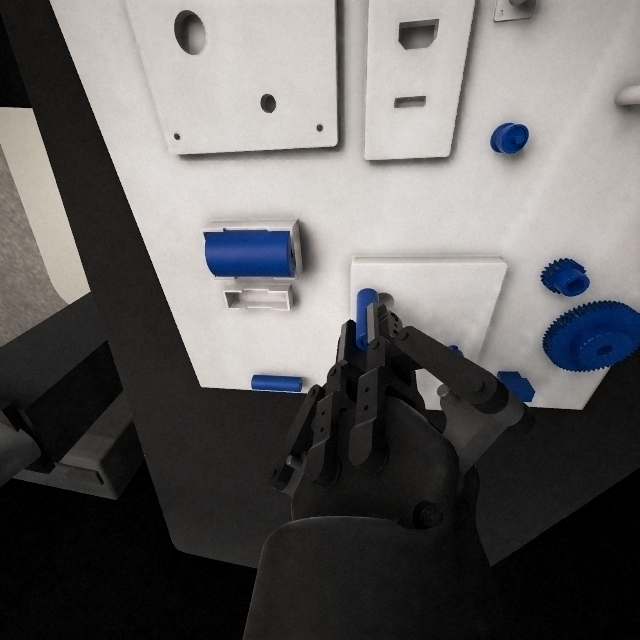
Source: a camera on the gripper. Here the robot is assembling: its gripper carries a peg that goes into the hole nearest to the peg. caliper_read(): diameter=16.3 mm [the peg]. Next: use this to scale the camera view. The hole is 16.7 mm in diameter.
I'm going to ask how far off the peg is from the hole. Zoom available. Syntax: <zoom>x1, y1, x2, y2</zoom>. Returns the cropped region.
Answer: <zoom>310, 250, 410, 350</zoom>
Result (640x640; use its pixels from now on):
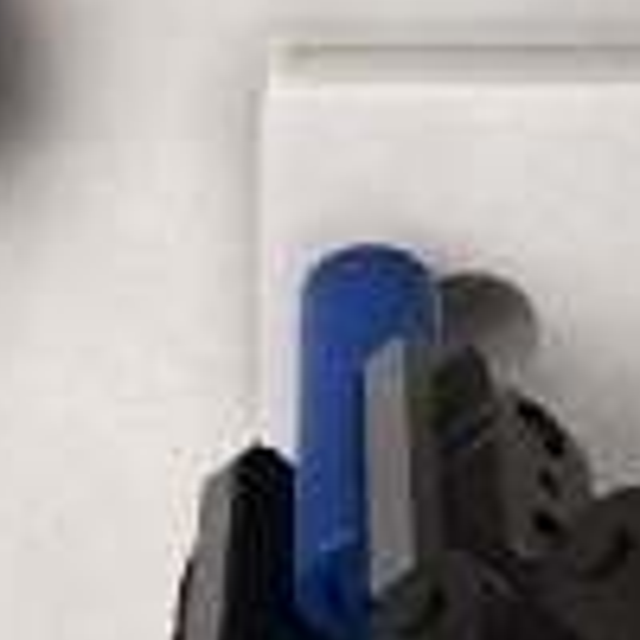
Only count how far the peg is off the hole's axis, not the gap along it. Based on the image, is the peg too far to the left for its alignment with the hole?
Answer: Yes
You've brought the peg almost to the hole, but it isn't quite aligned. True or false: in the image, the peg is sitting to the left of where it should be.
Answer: True
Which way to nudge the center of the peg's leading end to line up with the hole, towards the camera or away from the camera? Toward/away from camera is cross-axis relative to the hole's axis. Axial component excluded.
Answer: Away
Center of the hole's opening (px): (467, 336)
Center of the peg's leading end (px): (367, 299)
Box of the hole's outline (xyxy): [396, 274, 539, 395]
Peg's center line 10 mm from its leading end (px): (369, 351)
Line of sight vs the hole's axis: 31 degrees
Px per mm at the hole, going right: 8.6
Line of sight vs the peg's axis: 36 degrees
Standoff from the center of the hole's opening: 2.8 mm
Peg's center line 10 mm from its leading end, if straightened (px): (368, 343)
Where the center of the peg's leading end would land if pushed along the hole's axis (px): (367, 288)
